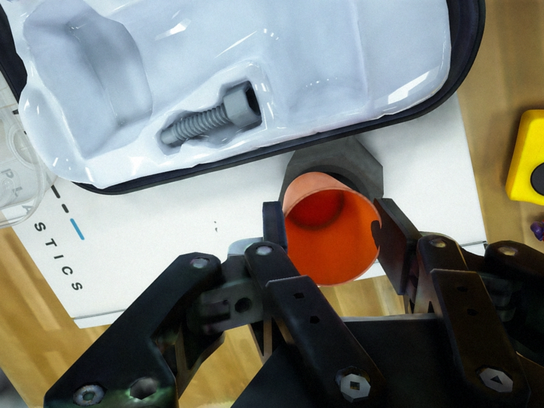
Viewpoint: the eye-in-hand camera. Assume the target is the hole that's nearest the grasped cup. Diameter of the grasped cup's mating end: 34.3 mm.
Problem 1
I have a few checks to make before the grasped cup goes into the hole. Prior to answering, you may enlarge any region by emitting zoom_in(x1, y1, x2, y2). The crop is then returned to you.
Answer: zoom_in(190, 60, 370, 240)
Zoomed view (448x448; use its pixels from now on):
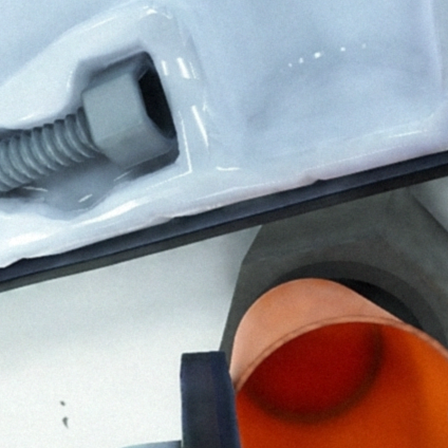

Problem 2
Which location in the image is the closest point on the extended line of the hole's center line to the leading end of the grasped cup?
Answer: (336, 374)

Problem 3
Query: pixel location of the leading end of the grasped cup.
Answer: (307, 350)

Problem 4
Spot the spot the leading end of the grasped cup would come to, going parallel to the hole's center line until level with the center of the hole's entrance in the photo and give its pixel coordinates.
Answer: (311, 336)

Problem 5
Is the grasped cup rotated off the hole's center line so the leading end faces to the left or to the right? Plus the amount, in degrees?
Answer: left, 12.8°

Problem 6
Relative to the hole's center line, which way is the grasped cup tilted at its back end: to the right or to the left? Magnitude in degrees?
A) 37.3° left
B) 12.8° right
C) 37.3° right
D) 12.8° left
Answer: B

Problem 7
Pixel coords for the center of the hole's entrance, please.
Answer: (340, 360)

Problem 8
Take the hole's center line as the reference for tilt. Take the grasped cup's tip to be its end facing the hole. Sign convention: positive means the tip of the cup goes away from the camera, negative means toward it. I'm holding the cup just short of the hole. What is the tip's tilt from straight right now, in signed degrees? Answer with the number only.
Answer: 12.1

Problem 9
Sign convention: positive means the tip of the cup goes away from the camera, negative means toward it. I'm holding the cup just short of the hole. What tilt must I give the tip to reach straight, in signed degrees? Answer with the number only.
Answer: -12.1

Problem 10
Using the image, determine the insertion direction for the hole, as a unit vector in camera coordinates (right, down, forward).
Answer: [0.22, -0.42, 0.88]

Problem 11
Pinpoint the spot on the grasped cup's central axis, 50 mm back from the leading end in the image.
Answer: (351, 439)

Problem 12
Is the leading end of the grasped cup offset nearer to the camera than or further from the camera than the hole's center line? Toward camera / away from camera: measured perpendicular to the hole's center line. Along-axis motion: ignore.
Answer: nearer

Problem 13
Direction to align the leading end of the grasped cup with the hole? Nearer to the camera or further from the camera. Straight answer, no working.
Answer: further

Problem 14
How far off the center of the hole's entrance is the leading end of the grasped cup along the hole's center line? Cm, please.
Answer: 0.68 cm
